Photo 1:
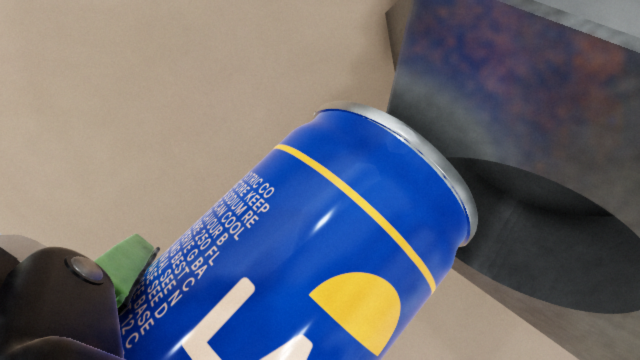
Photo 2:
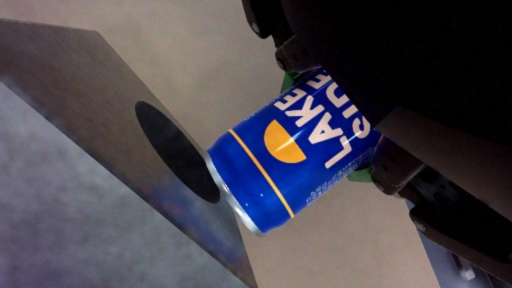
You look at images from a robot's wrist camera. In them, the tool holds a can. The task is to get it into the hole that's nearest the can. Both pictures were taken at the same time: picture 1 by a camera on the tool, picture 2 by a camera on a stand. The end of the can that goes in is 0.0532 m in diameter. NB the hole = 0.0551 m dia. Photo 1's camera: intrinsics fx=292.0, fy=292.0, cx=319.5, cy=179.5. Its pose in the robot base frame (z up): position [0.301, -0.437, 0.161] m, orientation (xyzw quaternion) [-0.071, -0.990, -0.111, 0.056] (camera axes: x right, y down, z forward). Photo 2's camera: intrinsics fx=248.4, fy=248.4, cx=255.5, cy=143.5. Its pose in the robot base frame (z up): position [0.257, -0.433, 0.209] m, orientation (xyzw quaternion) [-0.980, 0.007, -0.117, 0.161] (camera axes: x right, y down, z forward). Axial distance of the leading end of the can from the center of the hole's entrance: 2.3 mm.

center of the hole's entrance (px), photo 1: [499, 237]
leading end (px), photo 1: [390, 171]
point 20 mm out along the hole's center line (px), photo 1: [460, 303]
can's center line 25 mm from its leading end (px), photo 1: [330, 238]
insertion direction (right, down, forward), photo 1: [0.64, -0.70, 0.31]
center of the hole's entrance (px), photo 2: [182, 151]
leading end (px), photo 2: [228, 195]
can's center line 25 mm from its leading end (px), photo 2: [269, 165]
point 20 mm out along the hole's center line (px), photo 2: [218, 125]
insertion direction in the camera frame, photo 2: [-0.80, 0.60, 0.00]
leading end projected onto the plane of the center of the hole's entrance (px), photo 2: [225, 198]
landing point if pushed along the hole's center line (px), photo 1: [394, 165]
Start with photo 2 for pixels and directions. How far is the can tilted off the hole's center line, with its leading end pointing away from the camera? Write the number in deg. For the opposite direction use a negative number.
-6.4
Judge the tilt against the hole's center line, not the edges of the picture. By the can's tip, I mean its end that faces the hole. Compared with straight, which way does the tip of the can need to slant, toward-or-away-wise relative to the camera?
Away from the camera
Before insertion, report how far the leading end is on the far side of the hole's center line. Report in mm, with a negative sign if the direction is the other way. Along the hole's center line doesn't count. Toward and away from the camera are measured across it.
12
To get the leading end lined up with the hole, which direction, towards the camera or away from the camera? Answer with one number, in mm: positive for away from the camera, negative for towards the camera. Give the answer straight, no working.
-12
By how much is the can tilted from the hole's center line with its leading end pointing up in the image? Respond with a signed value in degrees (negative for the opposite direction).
0.8
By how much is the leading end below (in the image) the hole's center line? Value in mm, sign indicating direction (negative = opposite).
29
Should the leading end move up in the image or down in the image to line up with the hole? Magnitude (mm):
29 mm up
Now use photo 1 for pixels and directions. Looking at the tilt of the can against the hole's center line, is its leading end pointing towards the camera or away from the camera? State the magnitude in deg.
5.2° towards
